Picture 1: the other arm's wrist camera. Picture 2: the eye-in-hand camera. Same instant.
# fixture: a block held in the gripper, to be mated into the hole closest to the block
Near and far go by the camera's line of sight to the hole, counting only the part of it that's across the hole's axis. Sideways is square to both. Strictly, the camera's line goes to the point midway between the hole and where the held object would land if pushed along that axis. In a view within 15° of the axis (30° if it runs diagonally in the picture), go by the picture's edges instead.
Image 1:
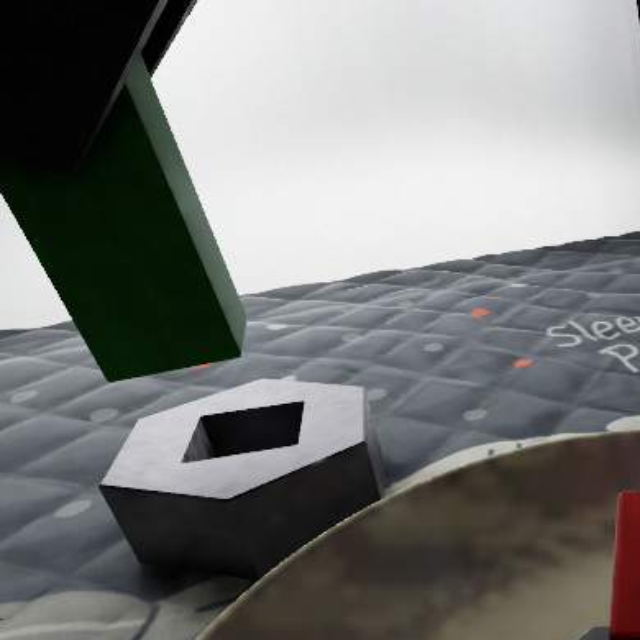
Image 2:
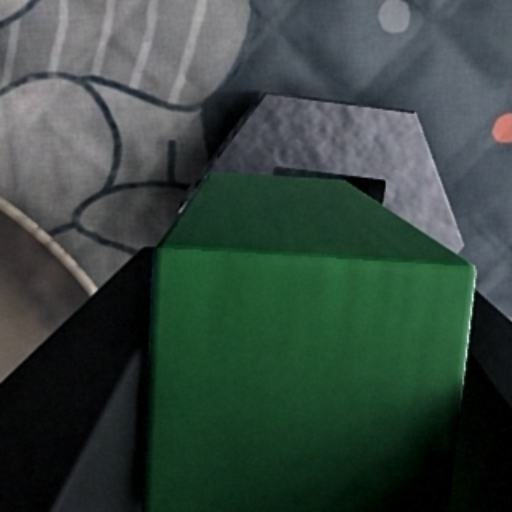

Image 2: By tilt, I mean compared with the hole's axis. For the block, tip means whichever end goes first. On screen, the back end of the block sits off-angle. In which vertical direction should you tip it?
Down
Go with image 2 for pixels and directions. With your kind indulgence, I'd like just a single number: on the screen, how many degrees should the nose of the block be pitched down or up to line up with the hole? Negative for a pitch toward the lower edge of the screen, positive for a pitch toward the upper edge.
+3°
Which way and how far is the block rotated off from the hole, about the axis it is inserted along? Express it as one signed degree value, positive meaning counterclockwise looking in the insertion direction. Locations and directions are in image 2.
+3°
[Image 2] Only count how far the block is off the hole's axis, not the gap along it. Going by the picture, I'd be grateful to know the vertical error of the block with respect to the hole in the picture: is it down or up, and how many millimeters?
Up, 5 mm
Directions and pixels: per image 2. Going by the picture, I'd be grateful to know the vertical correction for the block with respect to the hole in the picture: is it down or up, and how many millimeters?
Down, 5 mm
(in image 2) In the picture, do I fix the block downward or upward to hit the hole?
Fix it downward in the picture.
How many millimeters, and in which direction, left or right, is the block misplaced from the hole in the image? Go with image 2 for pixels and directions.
14 mm, left
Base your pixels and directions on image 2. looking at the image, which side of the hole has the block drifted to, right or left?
left
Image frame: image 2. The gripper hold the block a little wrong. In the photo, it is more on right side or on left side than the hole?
Left side
